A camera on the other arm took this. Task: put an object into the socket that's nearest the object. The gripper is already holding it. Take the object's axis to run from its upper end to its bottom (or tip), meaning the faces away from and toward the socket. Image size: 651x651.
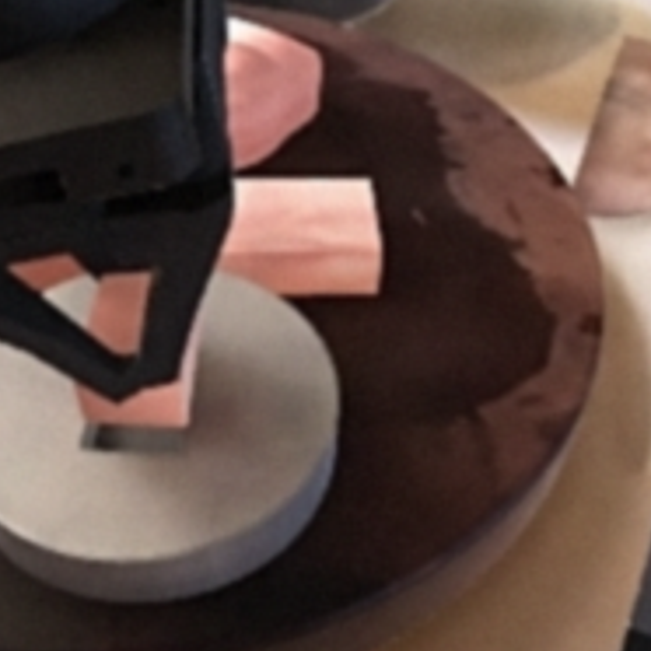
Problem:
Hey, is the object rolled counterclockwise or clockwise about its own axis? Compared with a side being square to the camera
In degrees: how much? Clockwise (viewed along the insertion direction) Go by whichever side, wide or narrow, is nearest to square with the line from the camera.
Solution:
Clockwise, 16 degrees

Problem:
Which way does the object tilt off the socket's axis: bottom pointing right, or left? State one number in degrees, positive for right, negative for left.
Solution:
1

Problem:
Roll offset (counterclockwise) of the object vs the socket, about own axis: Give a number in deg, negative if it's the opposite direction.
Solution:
0

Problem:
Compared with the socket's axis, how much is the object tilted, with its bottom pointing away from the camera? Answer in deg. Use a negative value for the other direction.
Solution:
3

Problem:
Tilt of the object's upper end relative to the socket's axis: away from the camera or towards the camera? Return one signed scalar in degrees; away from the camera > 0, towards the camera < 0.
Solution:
-3

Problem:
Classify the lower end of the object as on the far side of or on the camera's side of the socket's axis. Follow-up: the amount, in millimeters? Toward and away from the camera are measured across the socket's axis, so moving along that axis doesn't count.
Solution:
Far side, 1.2 mm
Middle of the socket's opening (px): [141, 391]
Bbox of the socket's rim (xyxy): [78, 334, 199, 455]
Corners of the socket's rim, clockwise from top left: [107, 334], [199, 338], [179, 455], [78, 449]
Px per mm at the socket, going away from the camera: 2.9
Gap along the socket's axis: 7.5 mm
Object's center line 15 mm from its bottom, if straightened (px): [141, 325]
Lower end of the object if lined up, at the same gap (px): [138, 372]
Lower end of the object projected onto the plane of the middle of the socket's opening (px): [150, 386]
